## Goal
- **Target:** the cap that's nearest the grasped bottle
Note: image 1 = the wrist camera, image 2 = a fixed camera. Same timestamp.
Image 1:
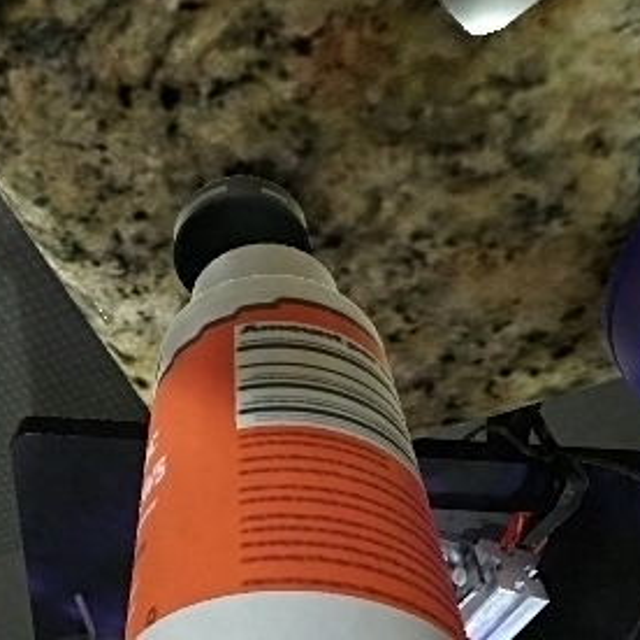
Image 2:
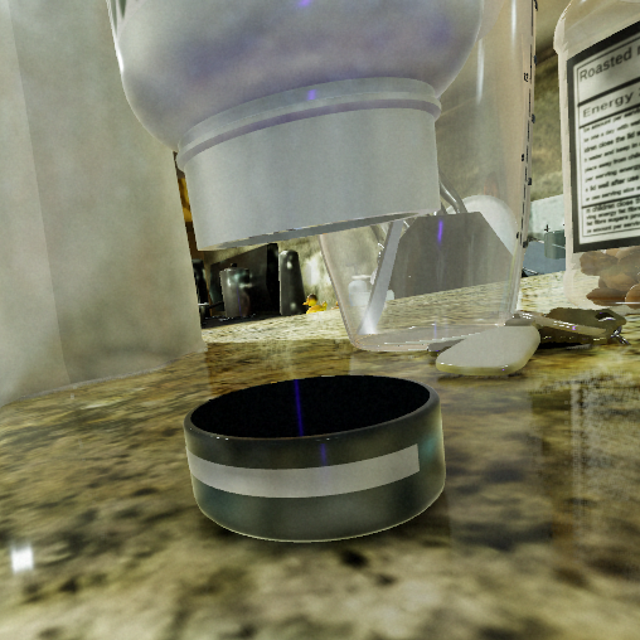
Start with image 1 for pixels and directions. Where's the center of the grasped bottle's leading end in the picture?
(263, 304)
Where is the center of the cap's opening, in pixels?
(241, 257)
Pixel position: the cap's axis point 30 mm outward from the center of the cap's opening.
(246, 320)
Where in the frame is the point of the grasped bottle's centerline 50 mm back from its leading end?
(276, 468)
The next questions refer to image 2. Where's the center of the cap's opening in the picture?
(305, 400)
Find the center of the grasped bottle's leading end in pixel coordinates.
(313, 231)
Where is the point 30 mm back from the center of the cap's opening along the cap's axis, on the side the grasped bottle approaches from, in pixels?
(282, 208)
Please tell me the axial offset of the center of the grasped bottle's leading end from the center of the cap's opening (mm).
26.2 mm
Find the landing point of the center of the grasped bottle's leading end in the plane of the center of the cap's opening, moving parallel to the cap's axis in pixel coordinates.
(331, 394)
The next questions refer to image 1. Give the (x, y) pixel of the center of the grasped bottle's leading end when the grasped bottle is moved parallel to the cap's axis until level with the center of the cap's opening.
(257, 250)
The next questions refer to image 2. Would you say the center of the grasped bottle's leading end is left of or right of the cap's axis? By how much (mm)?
Right, 4.3 mm
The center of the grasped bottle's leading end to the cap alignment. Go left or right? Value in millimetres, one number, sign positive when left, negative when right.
+4.3
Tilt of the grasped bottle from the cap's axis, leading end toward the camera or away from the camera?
Away
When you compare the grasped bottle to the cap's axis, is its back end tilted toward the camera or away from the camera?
Toward
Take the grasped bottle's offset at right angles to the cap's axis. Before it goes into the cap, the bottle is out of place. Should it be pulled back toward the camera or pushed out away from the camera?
Pulled back
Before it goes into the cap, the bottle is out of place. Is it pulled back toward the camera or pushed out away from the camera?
Pushed out
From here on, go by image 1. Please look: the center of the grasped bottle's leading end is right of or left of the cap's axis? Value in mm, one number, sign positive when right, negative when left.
+4.7
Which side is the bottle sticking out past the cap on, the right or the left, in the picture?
right
